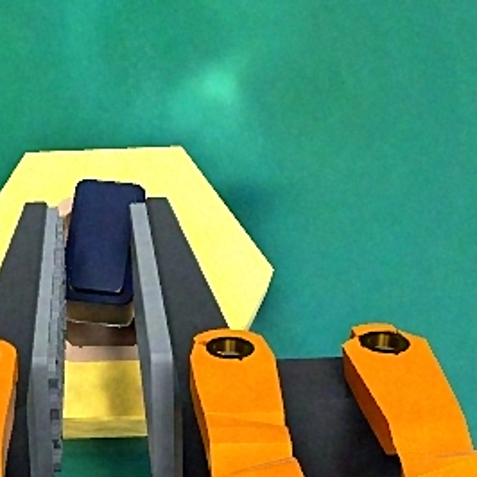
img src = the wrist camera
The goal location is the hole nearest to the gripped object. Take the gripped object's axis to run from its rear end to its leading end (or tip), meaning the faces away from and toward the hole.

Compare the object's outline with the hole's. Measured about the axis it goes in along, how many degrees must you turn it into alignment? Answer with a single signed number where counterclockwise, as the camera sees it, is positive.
+9 degrees
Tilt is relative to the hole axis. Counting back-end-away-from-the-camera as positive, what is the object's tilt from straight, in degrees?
4 degrees
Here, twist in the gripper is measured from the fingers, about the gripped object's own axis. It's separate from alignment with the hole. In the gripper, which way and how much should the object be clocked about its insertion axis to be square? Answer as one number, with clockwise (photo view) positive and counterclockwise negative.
-9°
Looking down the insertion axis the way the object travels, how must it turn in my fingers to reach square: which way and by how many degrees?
Counterclockwise, 9 degrees
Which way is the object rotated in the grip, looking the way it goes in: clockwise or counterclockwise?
clockwise
